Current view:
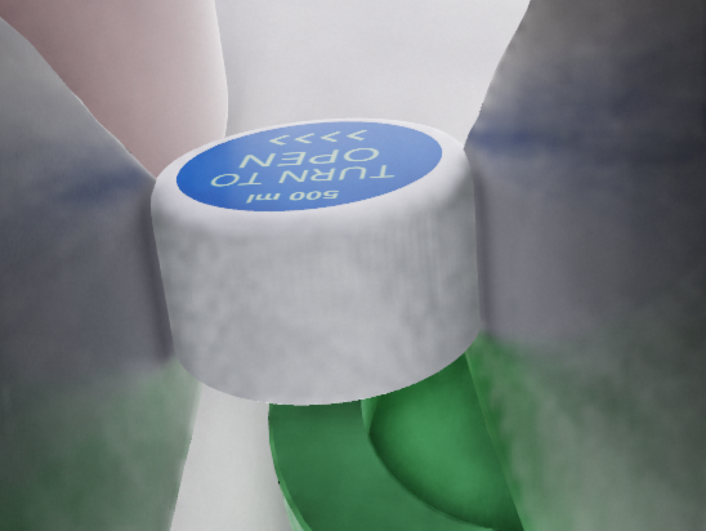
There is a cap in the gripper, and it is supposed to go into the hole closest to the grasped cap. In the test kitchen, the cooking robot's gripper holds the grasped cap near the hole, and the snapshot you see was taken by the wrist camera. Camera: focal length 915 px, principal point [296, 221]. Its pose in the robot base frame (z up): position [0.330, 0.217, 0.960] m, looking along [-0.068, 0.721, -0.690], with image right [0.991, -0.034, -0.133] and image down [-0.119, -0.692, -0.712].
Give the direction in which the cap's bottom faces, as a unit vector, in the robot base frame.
[-0.02, -0.37, -0.93]
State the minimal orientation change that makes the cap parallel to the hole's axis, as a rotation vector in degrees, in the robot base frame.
[22, -1, 0]
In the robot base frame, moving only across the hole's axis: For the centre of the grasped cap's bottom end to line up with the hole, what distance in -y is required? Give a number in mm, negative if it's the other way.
-0.7
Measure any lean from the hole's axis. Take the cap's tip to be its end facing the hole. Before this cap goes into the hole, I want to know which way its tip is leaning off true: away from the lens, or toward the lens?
Toward the lens
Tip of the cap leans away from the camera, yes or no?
No
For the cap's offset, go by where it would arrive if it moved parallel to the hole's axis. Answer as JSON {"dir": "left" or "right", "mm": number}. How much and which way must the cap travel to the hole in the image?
{"dir": "right", "mm": 18.0}
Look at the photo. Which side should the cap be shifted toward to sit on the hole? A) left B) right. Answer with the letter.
B
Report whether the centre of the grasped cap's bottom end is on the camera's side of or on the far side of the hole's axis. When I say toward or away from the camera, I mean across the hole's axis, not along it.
Camera's side
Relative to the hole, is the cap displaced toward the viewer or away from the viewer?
Toward the viewer
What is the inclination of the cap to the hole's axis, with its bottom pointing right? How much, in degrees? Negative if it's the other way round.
0
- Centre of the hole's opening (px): [505, 395]
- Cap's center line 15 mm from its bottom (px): [310, 175]
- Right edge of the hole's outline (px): [655, 389]
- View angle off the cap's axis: 62 deg
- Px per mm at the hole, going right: 9.2
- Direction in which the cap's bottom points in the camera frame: [0.11, 0.92, 0.38]
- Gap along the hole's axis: 17.4 mm
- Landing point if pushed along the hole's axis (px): [343, 417]
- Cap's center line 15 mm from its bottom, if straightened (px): [307, 208]
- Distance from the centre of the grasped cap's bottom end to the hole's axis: 18.1 mm
